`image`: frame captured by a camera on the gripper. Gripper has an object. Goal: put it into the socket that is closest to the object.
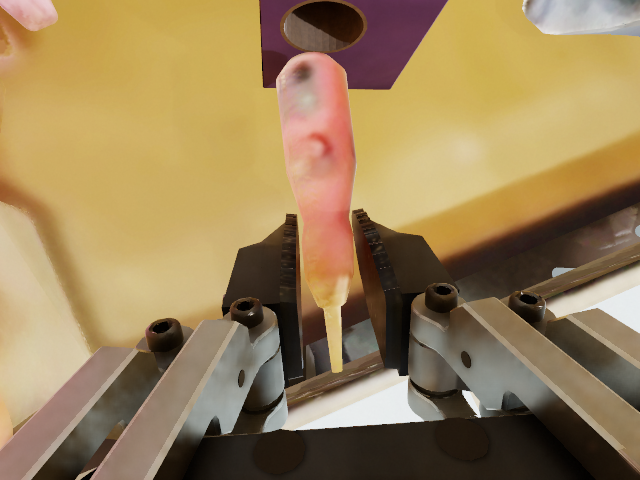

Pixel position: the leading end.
(309, 65)
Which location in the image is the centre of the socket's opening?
(324, 28)
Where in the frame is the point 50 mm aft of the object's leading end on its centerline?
(326, 226)
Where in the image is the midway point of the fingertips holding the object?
(324, 226)
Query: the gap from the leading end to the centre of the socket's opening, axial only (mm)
9.2 mm
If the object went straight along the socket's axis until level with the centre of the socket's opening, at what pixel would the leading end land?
(308, 36)
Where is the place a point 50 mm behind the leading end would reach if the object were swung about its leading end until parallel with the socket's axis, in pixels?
(315, 227)
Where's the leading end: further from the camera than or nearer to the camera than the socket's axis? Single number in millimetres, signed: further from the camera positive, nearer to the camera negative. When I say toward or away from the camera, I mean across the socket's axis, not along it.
3.9
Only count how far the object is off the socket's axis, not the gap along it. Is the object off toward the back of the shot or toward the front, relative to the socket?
Toward the back
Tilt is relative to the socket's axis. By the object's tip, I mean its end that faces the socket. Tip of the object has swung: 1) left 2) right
1
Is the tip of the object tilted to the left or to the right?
The tip is tilted to the left.
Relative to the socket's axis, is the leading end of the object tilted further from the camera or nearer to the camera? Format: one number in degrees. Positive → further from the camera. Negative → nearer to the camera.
1
